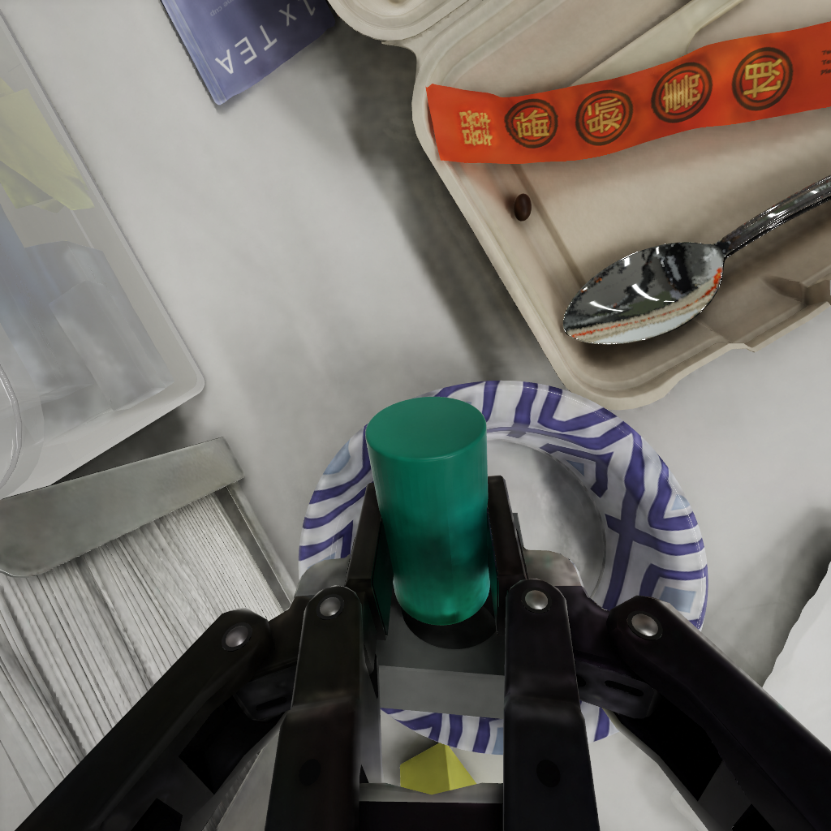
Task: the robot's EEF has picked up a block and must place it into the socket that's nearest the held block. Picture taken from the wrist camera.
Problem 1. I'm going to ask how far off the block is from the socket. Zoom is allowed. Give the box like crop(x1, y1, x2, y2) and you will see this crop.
crop(210, 300, 590, 680)
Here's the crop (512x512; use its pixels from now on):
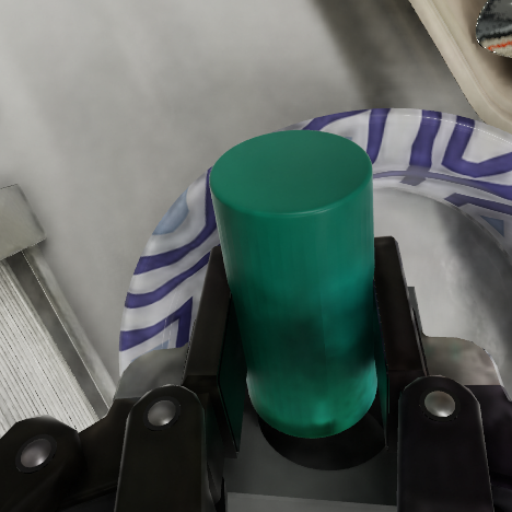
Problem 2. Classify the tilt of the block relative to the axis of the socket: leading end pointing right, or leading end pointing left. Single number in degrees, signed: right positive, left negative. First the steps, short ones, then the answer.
Leading end at [312, 380]
50 mm back along its center line: [296, 206]
If it were straight, that would be at [314, 191]
The difference has a component of 17.5 px left
At about 5.12 px/mm, that's 17.5 / 5.12 = 3.4 mm
Its tail end leans asin(3.4 / 50) = 4° that way, so its leading end points right
Answer: 4
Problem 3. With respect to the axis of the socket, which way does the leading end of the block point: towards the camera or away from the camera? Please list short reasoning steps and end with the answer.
Leading end at [312, 380]
50 mm back along its center line: [296, 206]
If it were straight, that would be at [314, 191]
The difference has a component of 13.3 px towards the camera
At about 2.45 px/mm, that's 13.3 / 2.45 = 5.4 mm
Its tail end leans asin(5.4 / 50) = 6° that way, so its leading end points away from the camera
Answer: Away
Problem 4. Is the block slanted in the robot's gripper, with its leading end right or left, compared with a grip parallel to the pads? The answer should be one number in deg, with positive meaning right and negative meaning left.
-1
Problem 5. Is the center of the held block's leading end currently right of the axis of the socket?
No
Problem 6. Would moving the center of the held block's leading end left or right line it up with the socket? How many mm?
Right, 3.2 mm
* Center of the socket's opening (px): [325, 409]
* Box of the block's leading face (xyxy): [248, 331, 377, 439]
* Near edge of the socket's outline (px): [324, 471]
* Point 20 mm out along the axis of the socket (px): [326, 345]
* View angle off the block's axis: 39°
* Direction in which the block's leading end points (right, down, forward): [0.09, 0.86, 0.50]
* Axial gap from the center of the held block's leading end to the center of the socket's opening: 9.6 mm
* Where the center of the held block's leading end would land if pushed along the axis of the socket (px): [311, 410]
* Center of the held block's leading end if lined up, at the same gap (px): [326, 379]
